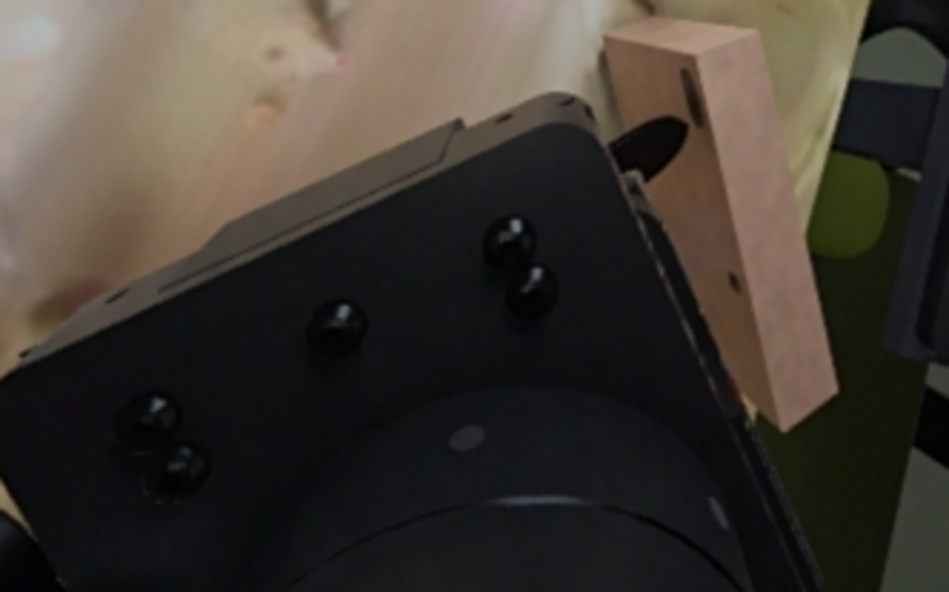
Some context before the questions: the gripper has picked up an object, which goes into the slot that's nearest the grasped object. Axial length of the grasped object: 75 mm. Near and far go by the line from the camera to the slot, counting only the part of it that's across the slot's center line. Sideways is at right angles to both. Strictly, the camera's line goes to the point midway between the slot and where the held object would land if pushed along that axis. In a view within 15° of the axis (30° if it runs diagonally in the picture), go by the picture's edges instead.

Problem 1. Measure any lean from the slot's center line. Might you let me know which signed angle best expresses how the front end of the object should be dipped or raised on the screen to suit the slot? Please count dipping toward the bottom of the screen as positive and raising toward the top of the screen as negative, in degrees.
+9.2°
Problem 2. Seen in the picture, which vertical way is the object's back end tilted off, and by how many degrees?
Down, 9.2°
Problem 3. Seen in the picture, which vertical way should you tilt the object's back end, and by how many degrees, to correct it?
Up, 9.2°
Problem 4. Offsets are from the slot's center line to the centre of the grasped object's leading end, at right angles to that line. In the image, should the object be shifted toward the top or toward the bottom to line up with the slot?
Toward the top
